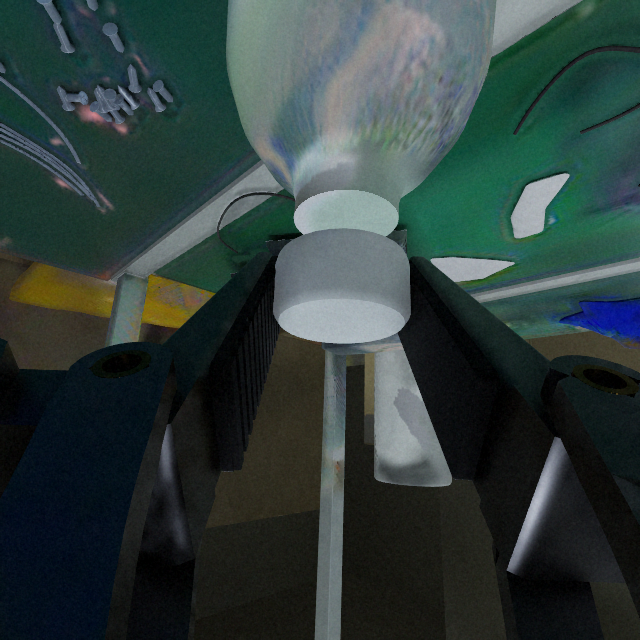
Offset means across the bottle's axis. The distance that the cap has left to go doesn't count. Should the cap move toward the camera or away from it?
away
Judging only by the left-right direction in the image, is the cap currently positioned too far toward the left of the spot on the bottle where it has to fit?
Yes
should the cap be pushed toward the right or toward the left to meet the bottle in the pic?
toward the right
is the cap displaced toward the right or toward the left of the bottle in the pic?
toward the left
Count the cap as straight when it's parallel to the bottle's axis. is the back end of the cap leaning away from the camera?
no
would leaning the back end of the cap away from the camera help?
yes
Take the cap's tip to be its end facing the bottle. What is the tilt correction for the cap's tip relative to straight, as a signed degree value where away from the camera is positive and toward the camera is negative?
-5°
